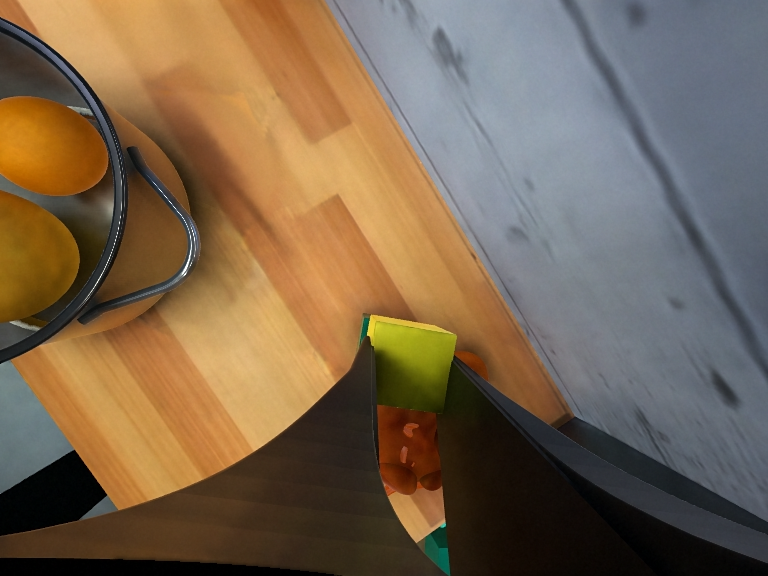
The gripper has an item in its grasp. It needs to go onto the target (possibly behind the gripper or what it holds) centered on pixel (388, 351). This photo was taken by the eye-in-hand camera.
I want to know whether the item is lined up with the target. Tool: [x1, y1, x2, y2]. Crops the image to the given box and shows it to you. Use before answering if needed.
[330, 270, 460, 400]
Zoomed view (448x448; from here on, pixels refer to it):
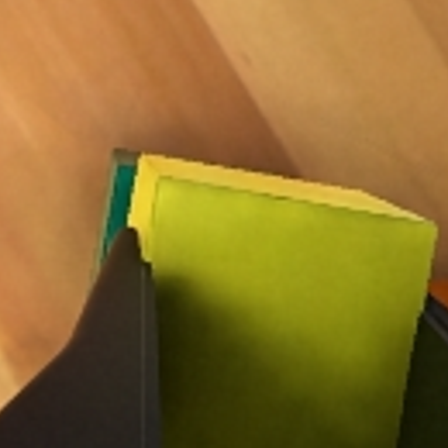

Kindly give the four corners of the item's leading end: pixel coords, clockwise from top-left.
x=139, y=152, x=364, y=191, x=326, y=409, x=99, y=374

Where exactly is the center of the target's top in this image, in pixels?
x=200, y=280

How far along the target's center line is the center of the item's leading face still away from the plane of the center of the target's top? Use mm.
Hard to tell from nearly end-on: about 15 to 32 mm. A side view would help.

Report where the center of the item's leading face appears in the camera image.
x=233, y=281

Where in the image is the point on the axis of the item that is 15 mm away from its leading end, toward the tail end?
x=253, y=308

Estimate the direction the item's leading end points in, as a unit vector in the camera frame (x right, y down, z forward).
[-0.10, 0.00, 0.99]

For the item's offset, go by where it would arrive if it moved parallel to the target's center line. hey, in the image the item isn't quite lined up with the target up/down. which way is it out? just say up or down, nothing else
up

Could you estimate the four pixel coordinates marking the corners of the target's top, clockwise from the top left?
x=117, y=163, x=316, y=195, x=282, y=396, x=82, y=367

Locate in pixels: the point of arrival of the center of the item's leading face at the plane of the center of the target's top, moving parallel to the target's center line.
x=214, y=253
